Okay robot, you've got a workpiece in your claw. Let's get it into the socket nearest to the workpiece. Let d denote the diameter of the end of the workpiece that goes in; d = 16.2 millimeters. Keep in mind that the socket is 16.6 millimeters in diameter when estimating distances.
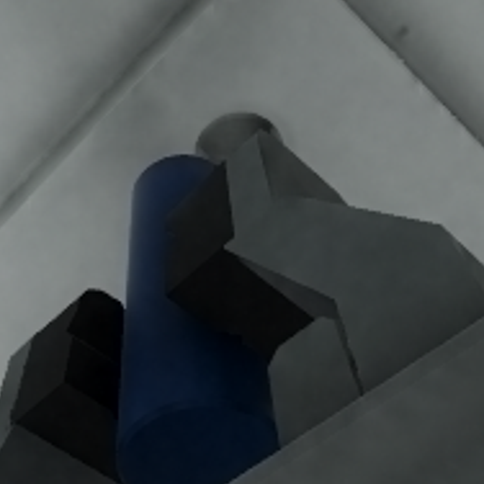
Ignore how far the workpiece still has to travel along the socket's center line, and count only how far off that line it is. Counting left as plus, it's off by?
10.9 mm
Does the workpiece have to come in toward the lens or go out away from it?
out
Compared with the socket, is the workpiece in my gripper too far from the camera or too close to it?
It's too close to the camera.
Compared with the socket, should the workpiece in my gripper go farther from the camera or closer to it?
It should go farther from the camera.
